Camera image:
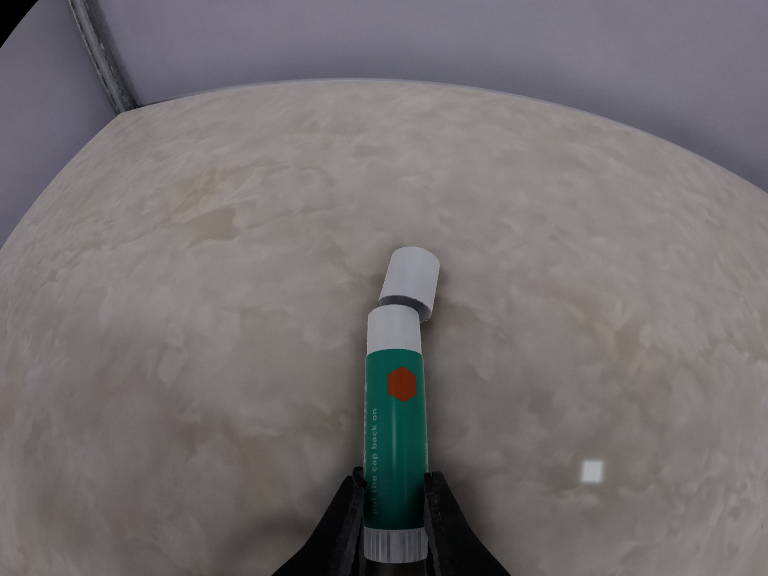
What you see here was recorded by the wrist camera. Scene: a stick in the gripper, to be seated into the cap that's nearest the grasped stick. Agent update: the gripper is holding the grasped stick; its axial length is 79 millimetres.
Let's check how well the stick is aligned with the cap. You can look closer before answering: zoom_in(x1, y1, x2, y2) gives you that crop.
zoom_in(240, 140, 560, 460)
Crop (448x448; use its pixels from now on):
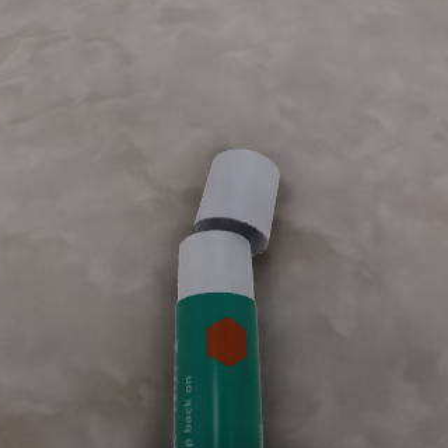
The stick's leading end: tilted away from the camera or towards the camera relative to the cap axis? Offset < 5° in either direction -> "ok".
ok
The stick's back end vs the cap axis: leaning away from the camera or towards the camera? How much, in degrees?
towards, 1°
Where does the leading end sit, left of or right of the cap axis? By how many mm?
left, 3.2 mm
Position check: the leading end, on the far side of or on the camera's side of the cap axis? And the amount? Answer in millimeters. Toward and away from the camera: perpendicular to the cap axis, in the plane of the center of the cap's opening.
far side, 0.5 mm
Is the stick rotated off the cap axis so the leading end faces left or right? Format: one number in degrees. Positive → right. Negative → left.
-14
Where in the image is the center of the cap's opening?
(230, 238)
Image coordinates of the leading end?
(214, 247)
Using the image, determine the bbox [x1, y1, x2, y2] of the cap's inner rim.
[195, 218, 266, 255]
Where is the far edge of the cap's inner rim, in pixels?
(225, 253)
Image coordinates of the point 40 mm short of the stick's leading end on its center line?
(217, 408)
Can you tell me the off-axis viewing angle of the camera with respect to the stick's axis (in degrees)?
62°
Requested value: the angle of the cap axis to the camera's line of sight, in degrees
61°
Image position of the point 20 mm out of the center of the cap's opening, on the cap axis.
(212, 311)
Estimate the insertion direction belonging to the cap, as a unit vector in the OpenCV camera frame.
[0.23, -0.82, 0.52]
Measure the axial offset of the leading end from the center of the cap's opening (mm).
3.3 mm
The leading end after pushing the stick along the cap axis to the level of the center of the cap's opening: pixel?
(217, 236)
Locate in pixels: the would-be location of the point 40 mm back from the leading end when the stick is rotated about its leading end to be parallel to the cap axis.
(174, 404)
